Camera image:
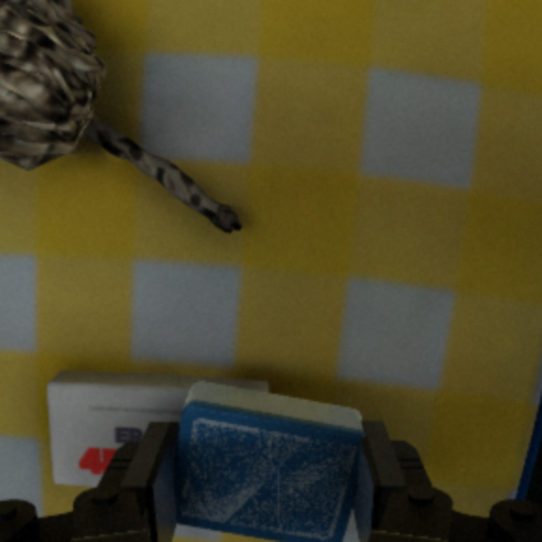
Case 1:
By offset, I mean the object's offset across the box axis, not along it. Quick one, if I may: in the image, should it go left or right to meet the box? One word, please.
left

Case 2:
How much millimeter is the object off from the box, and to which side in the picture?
28.8 mm to the right

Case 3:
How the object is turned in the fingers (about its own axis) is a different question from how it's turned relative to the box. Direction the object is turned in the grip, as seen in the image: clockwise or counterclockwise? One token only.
clockwise

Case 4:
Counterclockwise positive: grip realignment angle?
+11.3°

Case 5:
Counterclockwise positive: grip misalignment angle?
-11.3°

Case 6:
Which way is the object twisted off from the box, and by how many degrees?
Clockwise, 7.4°

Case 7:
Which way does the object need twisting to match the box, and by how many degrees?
Counterclockwise, 7.4°

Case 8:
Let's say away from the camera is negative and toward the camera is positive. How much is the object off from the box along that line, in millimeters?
+8.5 mm

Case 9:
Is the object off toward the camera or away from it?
toward
